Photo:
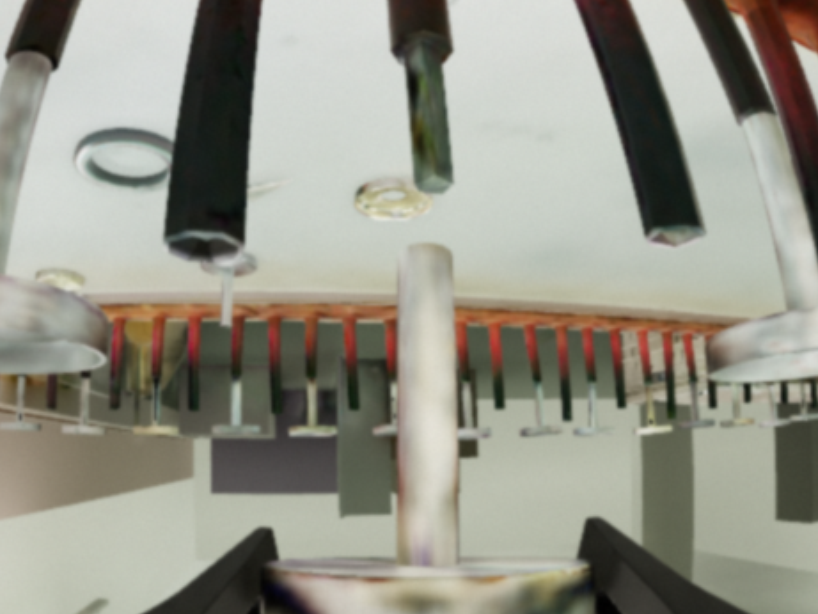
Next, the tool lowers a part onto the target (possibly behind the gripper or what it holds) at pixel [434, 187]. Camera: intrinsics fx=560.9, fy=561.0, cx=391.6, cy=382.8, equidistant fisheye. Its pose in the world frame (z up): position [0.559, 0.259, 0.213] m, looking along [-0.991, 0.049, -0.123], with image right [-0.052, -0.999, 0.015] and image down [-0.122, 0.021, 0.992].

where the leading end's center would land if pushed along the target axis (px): (422, 197)
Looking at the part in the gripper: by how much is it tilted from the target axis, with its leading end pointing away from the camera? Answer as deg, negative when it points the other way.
+8
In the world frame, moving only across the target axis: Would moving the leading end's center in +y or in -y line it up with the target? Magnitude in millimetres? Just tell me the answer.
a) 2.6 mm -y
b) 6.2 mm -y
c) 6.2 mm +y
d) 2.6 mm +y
a
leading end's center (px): (424, 256)
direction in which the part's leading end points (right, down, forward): [0.00, -0.97, 0.26]
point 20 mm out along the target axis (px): (437, 270)
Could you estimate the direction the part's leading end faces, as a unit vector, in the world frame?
[-0.14, -0.01, -0.99]
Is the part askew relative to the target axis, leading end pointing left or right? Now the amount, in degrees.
0°
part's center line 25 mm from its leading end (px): (426, 362)
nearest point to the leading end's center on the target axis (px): (436, 248)
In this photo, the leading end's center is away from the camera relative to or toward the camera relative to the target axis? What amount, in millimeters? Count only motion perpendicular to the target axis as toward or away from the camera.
away, 4.8 mm
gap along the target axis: 14.8 mm
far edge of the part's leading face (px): (425, 268)
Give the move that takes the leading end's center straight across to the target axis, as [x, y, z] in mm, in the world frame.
[4.8, -2.6, 0.0]
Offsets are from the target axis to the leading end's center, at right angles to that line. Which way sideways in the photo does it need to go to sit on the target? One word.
right
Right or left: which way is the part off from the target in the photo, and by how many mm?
Left, 2.7 mm
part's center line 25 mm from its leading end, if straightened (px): (427, 365)
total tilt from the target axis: 8°
